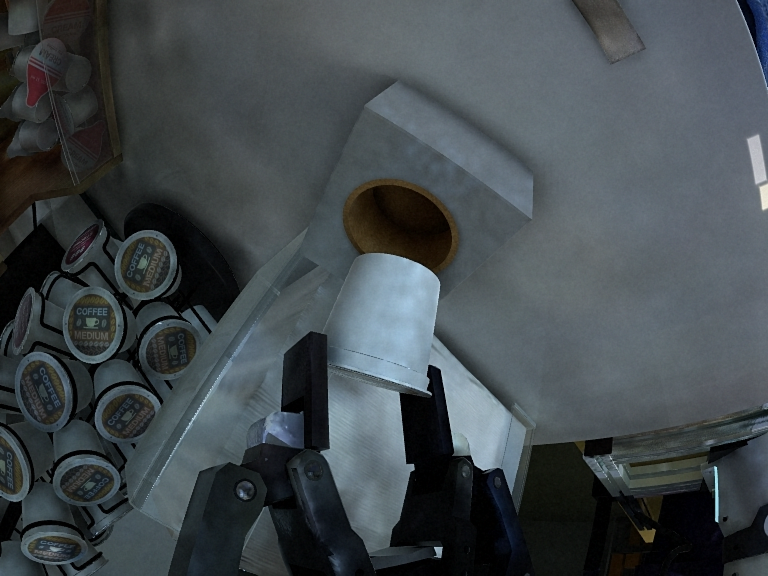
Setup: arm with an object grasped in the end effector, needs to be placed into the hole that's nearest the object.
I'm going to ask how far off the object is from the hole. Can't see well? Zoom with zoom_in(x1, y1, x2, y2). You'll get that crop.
zoom_in(320, 130, 610, 420)
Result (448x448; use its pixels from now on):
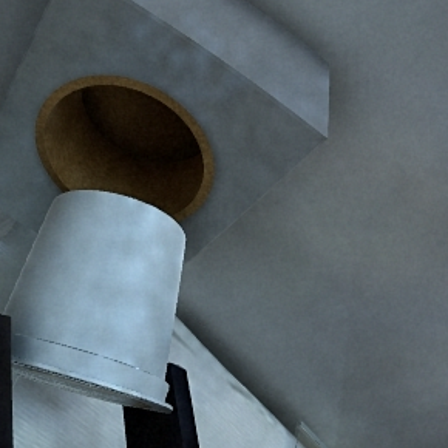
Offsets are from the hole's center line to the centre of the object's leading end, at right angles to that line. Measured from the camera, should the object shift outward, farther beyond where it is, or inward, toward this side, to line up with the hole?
Inward
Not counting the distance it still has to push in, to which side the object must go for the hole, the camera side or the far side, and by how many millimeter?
To the camera side, 13.9 mm.
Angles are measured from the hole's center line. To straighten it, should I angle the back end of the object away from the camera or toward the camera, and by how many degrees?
Toward the camera, 20 degrees
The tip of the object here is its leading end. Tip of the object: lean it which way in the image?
Right
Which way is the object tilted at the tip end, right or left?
Left
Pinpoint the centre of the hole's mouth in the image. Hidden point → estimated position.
(121,158)
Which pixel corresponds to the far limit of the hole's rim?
(97,209)
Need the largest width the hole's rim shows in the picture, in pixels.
168 px
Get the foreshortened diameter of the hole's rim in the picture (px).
124 px
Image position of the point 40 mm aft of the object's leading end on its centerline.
(76,368)
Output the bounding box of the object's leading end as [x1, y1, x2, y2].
[52, 188, 186, 250]
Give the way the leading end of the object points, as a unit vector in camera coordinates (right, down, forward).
[0.27, -0.91, 0.32]
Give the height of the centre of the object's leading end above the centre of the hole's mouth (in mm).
7.5 mm
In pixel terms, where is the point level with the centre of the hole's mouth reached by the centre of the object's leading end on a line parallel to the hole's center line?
(127,203)
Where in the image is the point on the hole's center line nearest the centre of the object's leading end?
(111,176)
